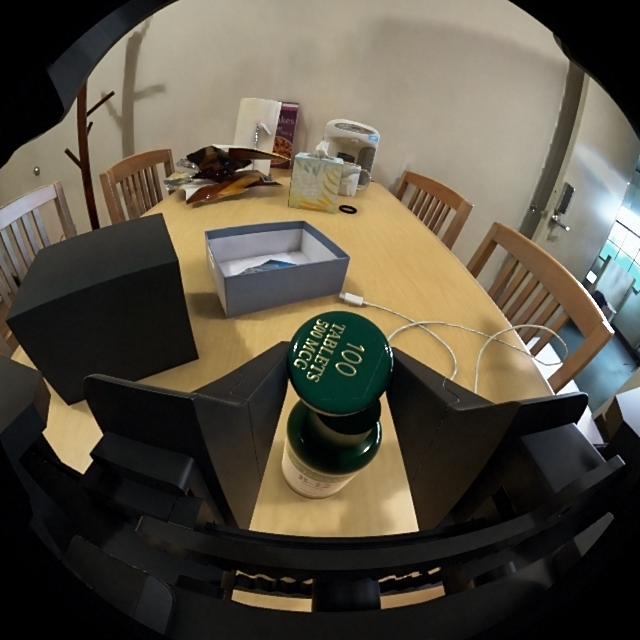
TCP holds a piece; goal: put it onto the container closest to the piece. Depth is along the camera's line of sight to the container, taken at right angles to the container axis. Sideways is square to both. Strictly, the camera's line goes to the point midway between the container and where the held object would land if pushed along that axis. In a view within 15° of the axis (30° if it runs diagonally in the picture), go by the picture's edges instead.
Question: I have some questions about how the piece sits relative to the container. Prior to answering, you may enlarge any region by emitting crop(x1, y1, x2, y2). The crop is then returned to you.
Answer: crop(220, 270, 420, 470)
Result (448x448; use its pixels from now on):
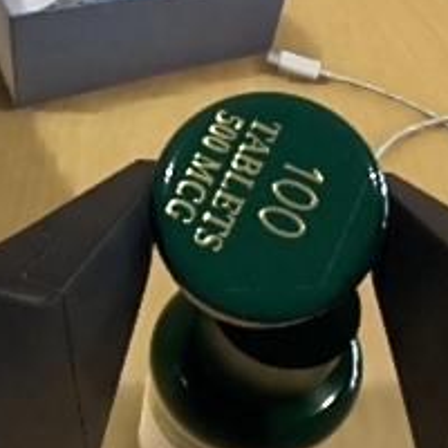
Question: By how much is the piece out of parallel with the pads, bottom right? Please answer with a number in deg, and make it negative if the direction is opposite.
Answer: 0
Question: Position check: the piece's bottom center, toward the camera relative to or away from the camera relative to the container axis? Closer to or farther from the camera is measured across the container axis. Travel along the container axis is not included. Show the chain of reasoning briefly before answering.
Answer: Bottom at (262, 223), container at (287, 298)
Gap along the axis ≈ 11.7 mm
Pushed straight on, it lands at (250, 258)
Its miss has a component of 23.6 px away from the camera
Scale that way ≈ 4.07 px/mm
Offset = 23.6 / 4.07 = 5.8 mm
Answer: Away
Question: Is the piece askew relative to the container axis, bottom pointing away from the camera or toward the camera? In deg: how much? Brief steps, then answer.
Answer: If it were straight, the piece would be seen about 40° from end-on
It's seen about 14° from end-on
Its back end leans 40 - 14 = 26° toward the camera, so its bottom points away from the camera
Answer: Away, 26 degrees
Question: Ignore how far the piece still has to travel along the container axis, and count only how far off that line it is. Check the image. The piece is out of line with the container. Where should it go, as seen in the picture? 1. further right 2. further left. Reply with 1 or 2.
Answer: 1
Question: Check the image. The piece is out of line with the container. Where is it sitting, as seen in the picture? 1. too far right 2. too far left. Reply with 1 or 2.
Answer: 2
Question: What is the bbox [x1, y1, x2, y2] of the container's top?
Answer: [209, 235, 362, 369]
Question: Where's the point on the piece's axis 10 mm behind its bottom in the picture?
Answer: (267, 210)
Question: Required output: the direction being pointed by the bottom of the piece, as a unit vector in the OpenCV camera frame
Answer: [-0.02, 0.41, 0.91]
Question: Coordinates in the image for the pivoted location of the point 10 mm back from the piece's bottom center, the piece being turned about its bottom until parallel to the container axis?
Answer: (273, 189)
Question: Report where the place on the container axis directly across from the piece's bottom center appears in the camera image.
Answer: (303, 266)
